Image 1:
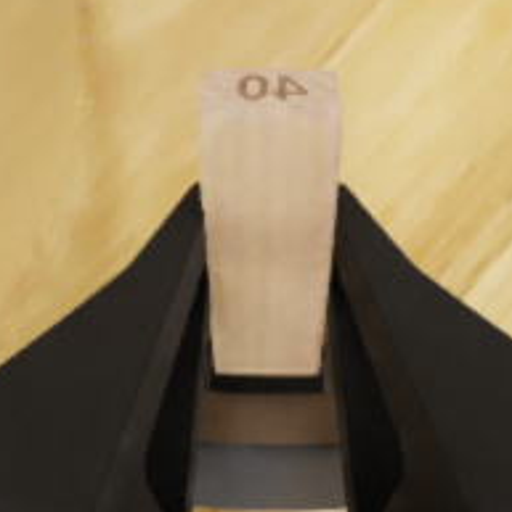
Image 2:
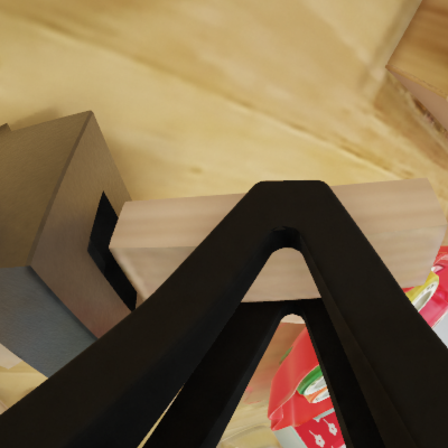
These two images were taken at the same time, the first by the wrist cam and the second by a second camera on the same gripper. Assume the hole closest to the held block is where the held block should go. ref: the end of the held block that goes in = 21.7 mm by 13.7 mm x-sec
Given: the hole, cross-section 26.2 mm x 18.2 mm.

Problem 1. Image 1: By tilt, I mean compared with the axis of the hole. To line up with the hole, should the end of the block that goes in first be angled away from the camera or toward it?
toward
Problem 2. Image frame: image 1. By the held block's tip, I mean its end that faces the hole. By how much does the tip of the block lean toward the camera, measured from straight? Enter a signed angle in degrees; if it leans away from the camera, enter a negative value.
-8°
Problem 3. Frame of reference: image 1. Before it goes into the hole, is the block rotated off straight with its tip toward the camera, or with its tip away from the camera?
It's rotated with its tip away from the camera.
